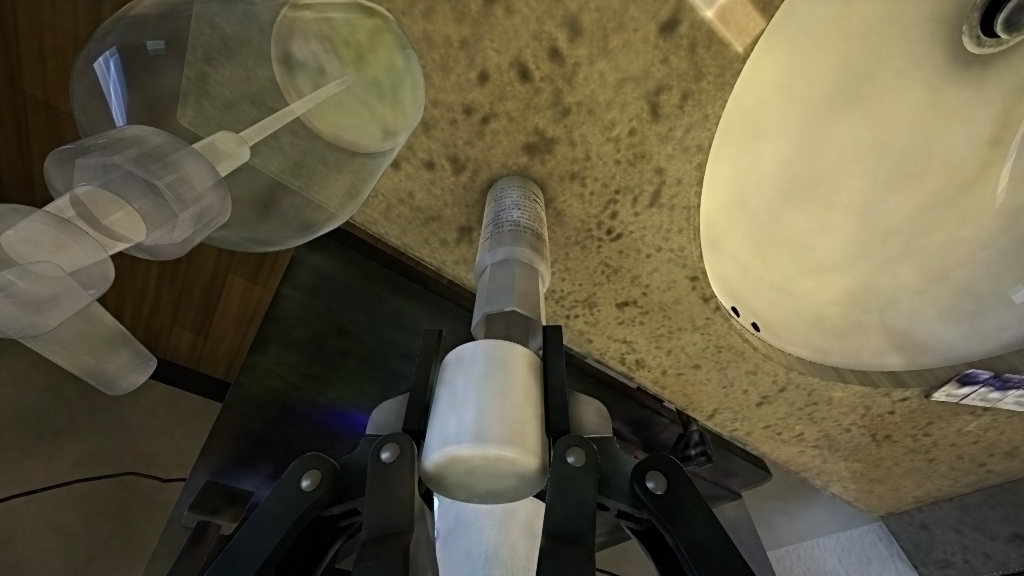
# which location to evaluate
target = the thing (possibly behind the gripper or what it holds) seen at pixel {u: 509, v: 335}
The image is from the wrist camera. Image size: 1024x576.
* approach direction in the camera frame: [0.03, -0.62, 0.78]
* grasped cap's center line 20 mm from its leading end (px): (490, 425)
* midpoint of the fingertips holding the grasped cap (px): (495, 340)
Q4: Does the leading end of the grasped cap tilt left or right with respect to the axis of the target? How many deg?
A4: 1 deg left
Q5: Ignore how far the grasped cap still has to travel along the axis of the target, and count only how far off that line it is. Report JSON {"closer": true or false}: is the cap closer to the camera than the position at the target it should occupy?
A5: {"closer": true}
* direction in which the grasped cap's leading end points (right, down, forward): [0.01, -0.64, 0.77]
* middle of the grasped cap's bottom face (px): (493, 370)
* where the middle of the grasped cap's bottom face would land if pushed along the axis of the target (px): (497, 325)
